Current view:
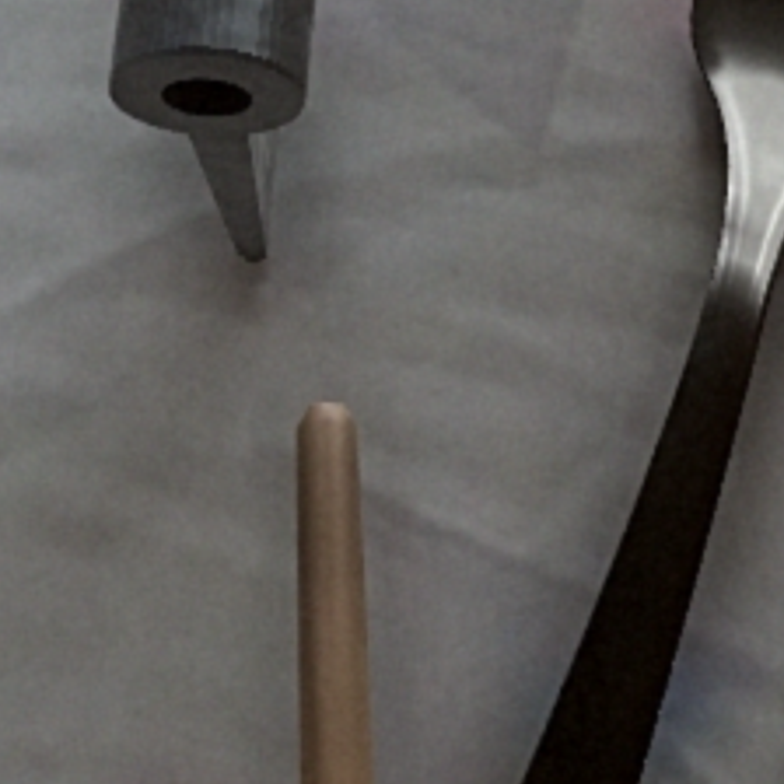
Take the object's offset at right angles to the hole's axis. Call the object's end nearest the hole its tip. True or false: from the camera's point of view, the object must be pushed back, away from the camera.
True
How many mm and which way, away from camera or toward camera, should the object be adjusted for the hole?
3 mm away from the camera.
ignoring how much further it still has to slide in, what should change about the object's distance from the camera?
make it farther
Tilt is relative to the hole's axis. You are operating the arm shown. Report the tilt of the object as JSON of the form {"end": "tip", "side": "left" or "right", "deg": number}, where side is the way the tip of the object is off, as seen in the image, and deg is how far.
{"end": "tip", "side": "left", "deg": 6.0}
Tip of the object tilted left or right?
Left
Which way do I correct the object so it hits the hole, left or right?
left
